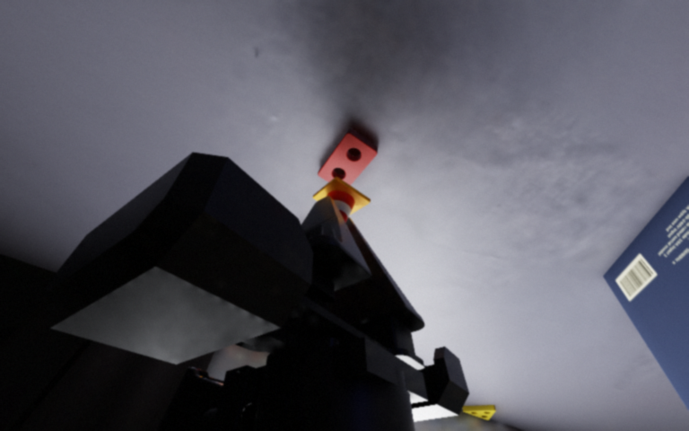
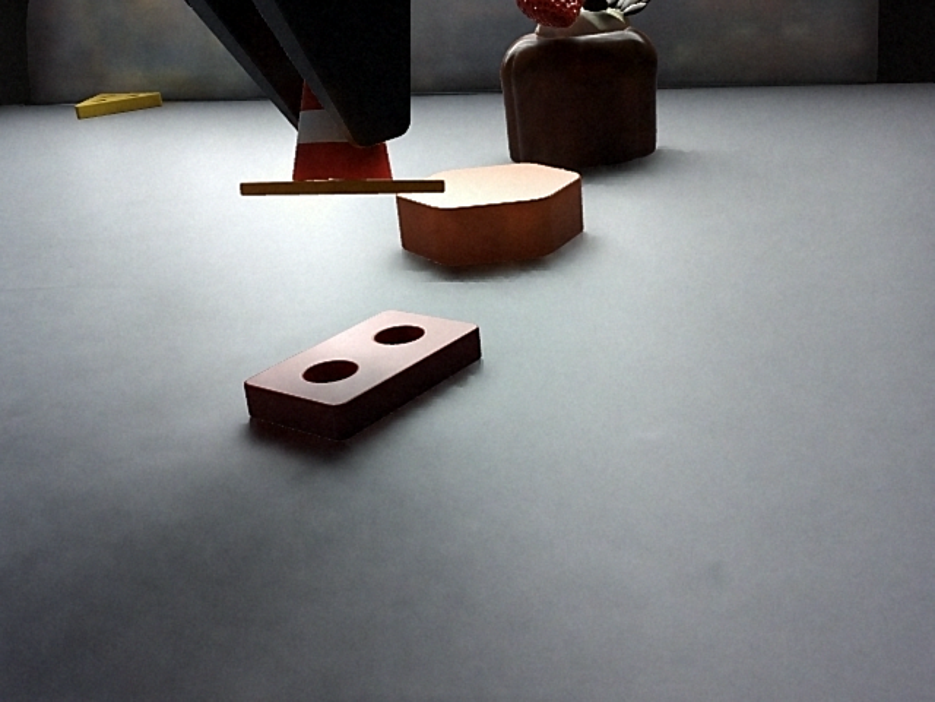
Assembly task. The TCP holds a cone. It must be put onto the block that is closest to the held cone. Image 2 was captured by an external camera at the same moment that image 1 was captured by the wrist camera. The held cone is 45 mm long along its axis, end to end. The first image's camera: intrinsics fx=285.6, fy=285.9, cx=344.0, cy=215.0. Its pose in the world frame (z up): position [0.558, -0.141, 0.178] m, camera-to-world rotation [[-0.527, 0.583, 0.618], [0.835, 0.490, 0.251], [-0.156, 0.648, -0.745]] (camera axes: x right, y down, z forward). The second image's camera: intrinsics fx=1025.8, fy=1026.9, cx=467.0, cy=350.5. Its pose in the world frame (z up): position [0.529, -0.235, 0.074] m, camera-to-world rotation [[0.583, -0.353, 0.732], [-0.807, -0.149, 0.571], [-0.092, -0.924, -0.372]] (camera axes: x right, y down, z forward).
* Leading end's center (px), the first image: (341, 197)
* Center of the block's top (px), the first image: (346, 164)
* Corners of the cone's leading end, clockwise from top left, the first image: (312, 195), (336, 175), (371, 199), (345, 215)
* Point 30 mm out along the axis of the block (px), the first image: (338, 188)
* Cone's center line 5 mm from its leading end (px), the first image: (339, 203)
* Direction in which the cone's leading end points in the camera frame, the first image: [0.21, -0.80, 0.57]
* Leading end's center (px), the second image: (343, 194)
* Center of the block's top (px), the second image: (365, 352)
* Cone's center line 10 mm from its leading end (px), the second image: (341, 140)
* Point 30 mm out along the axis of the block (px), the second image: (344, 200)
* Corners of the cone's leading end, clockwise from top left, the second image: (237, 196), (351, 194), (448, 193), (332, 195)
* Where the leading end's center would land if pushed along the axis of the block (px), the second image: (363, 339)
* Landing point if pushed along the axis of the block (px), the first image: (348, 172)

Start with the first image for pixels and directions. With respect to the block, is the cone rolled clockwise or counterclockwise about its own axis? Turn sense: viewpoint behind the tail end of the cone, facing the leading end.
Clockwise

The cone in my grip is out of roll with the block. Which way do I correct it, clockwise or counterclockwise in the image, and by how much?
Counterclockwise, by 7°.

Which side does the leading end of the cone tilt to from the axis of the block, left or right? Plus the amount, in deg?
0 degrees

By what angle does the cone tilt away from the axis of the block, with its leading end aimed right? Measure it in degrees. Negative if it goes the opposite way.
0

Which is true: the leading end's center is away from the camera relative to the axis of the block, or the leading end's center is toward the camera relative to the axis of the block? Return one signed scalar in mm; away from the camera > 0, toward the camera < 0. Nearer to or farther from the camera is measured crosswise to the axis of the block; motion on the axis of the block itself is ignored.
+6

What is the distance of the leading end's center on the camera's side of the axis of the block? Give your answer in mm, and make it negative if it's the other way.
-6

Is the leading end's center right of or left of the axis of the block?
Right

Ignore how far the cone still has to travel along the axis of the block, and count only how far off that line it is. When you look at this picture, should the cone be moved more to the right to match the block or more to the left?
left

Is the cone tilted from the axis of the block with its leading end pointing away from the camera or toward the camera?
Toward

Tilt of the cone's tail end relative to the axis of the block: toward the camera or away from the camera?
Away

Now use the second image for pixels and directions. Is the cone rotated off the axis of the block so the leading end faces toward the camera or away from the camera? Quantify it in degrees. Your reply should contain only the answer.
Toward, 12 degrees

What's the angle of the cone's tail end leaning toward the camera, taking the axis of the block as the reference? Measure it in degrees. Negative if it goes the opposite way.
-12
